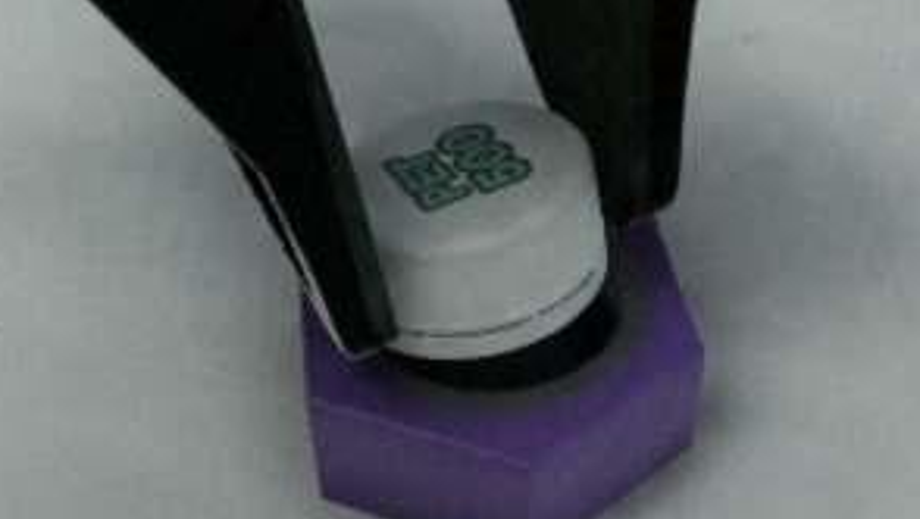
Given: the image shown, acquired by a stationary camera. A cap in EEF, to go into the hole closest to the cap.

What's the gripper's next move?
Tilt the cap's rear end 7.6° right and 6.5° to the near side, pivoting on its lower end. Move the cap 1.8 mm right and 0.6 mm to the far side. Then push it straight in.
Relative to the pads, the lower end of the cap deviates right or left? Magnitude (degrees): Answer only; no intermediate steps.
0.1° right
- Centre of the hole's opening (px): (492, 290)
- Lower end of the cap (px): (476, 271)
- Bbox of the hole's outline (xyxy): [358, 203, 624, 391]
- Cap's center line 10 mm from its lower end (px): (462, 200)
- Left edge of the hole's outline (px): (358, 293)
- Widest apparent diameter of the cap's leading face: 263 px
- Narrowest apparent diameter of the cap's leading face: 159 px
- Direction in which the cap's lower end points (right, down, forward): [0.13, 0.81, 0.57]
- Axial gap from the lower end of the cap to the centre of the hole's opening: 3.8 mm
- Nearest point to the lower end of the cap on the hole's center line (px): (491, 267)
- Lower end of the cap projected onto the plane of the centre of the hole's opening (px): (476, 294)
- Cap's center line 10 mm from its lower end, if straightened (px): (474, 205)
